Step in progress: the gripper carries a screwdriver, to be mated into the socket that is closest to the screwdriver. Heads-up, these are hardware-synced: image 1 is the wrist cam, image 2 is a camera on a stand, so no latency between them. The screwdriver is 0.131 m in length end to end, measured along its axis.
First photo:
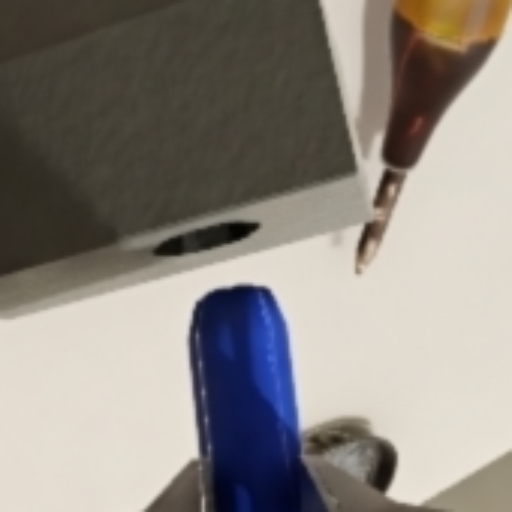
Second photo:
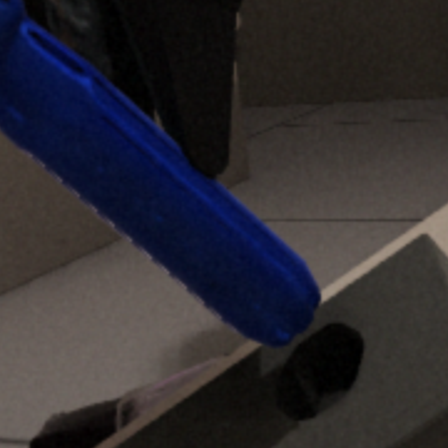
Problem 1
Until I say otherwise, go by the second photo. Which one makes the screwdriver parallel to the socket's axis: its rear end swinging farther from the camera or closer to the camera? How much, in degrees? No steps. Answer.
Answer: 9 degrees closer

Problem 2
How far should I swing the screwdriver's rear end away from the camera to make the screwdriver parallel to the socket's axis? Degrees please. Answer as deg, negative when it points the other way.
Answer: -9
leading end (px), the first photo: [233, 291]
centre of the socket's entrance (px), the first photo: [206, 239]
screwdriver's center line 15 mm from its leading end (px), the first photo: [245, 396]
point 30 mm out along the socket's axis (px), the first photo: [252, 444]
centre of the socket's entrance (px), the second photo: [319, 370]
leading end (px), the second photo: [297, 320]
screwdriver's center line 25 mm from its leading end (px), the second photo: [178, 214]
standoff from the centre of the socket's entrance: 8.5 mm
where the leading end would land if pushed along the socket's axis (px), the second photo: [330, 352]
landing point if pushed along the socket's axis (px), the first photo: [219, 232]

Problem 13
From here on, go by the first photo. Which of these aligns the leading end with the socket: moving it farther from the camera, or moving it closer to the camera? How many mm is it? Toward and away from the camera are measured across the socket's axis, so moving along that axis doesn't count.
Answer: 2.3 mm farther

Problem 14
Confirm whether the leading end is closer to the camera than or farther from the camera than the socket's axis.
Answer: closer
